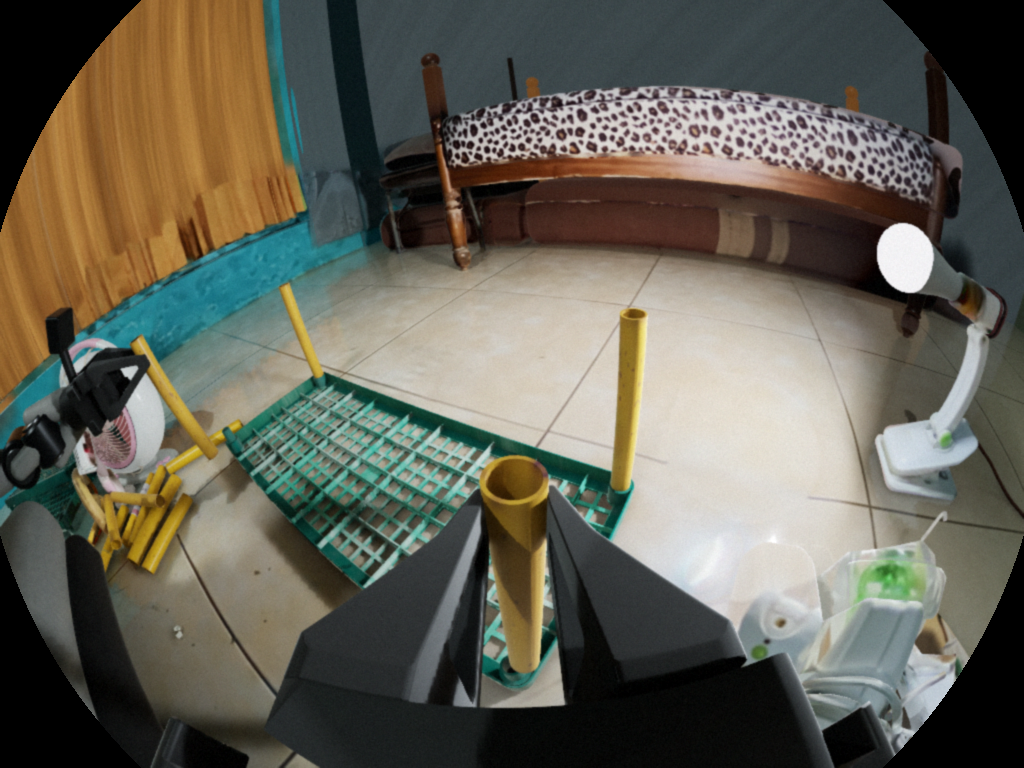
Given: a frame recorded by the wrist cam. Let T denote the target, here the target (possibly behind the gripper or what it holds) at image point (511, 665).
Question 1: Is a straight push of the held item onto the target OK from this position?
Not yet. Swing the held item's top 5 degrees left and 3 degrees toward the bottom of the picture, pivoting on its bottom. Move the held item 9.2 mm left and 2.3 mm toward the bottom of the picture. Then guide it straight on.
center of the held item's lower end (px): (524, 660)
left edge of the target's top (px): (499, 665)
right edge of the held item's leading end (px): (539, 659)
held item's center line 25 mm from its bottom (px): (523, 649)
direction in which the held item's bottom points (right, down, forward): [0.04, 0.86, 0.51]
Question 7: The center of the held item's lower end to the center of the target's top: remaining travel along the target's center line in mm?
Hard to tell from nearly end-on: roughly 0 to 17 mm. A side view would help.
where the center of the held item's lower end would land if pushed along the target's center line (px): (525, 661)
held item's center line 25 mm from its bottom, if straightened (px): (520, 651)
